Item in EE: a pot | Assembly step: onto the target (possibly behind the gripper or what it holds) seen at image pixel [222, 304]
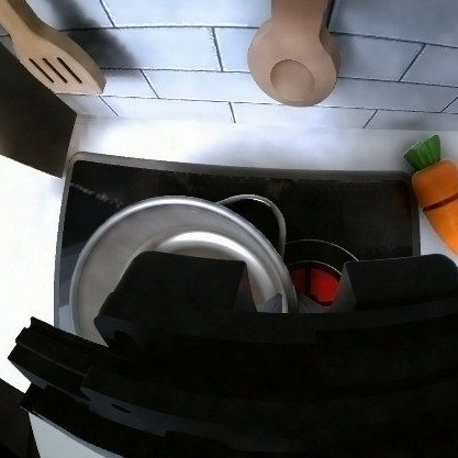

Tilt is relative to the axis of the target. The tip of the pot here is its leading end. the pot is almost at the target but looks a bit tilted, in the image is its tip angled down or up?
its tip is angled down.
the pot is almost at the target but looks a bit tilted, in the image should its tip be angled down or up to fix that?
its tip should be angled up.
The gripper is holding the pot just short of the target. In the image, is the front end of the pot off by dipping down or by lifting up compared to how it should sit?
down
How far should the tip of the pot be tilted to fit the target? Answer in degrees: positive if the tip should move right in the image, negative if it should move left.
-3°
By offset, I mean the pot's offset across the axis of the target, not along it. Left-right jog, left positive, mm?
-13 mm
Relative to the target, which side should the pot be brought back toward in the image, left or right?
Right
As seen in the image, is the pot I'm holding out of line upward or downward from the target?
downward
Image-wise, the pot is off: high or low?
Low
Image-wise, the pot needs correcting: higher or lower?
Higher
